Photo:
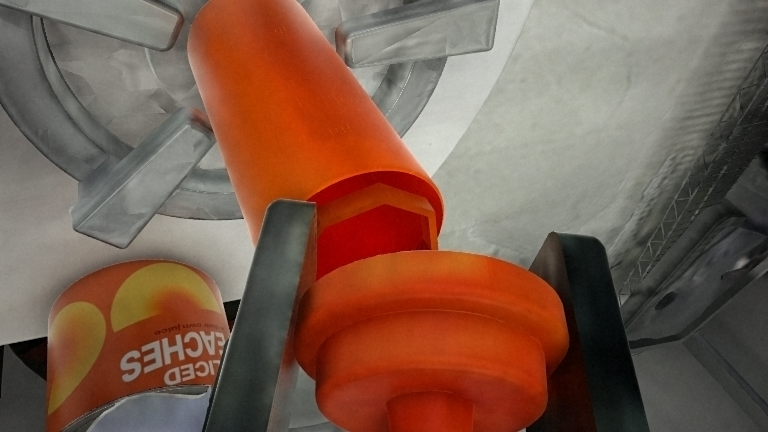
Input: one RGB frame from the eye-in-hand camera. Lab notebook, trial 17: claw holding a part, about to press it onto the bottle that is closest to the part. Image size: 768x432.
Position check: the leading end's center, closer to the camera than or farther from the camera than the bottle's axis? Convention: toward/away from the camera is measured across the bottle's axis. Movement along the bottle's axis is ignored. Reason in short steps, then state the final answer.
Leading end at [428, 322], bottle at [367, 261]
Gap along the axis ≈ 22.5 mm
Pushed straight on, it lands at [367, 213]
Its miss has a component of 41.8 px closer to the camera
Scale that way ≈ 3.71 px/mm
Offset = 41.8 / 3.71 = 11.3 mm
Answer: Closer

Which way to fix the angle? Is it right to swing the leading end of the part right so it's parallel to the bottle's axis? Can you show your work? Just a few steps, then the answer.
Leading end at [428, 322]
10 mm back along its center line: [428, 395]
If it were straight, that would be at [463, 386]
The difference has a component of 35.6 px left
At about 8.11 px/mm, that's 35.6 / 8.11 = 4.4 mm
Its tail end leans asin(4.4 / 10) = 26° that way, so its leading end points right
Answer: No

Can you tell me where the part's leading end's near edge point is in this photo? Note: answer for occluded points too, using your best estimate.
[394, 249]

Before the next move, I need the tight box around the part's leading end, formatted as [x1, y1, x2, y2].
[297, 247, 563, 374]

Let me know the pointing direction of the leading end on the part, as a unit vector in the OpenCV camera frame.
[0.05, -0.78, 0.62]
